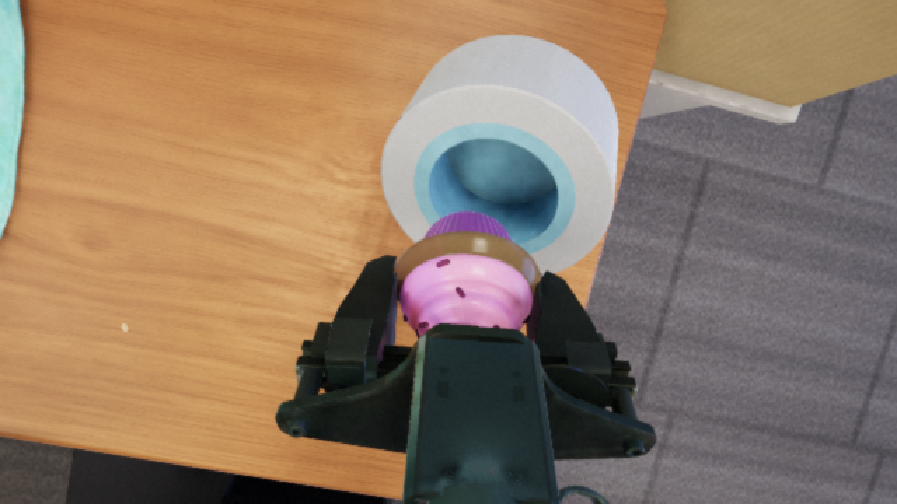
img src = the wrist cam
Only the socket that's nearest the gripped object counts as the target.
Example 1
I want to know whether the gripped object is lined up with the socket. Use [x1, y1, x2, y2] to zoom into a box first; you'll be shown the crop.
[280, 60, 560, 340]
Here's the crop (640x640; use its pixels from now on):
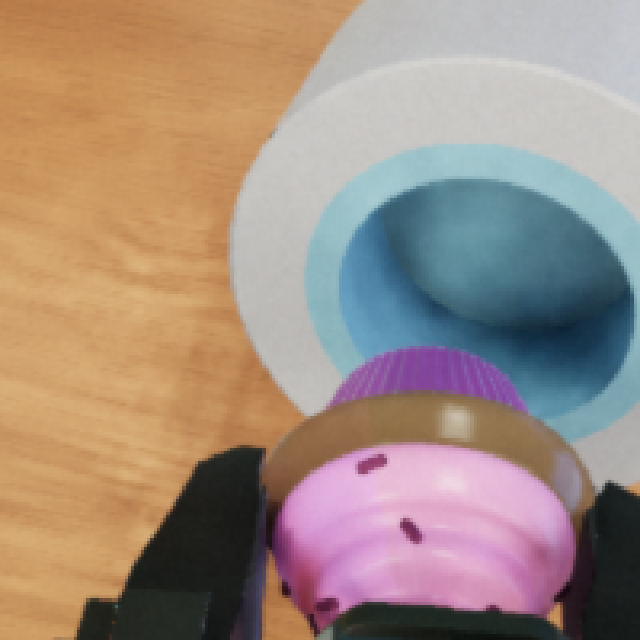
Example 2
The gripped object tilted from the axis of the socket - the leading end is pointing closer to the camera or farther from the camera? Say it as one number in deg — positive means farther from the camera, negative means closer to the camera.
-1
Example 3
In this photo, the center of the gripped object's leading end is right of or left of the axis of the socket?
Left
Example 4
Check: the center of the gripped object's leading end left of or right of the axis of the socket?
Left
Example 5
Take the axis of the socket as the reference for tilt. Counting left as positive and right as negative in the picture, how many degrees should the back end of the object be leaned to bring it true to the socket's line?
12°
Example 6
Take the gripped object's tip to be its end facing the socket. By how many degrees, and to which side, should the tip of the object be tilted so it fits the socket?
12° to the right
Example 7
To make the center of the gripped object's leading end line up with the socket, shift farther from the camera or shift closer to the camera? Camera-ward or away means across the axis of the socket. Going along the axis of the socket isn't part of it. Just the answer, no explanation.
Closer
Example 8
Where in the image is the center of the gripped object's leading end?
[427, 409]
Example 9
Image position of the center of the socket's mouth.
[483, 311]
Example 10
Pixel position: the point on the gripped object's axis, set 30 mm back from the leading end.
[423, 550]
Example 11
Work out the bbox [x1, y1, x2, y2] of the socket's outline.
[339, 178, 635, 424]
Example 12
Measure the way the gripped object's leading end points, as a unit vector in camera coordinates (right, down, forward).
[0.04, -0.72, 0.70]
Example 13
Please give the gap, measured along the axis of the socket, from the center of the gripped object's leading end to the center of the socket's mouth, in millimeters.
23.0 mm
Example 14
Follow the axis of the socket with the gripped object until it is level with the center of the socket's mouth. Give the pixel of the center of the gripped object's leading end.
[456, 327]
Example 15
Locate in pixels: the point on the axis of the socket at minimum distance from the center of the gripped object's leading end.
[455, 394]
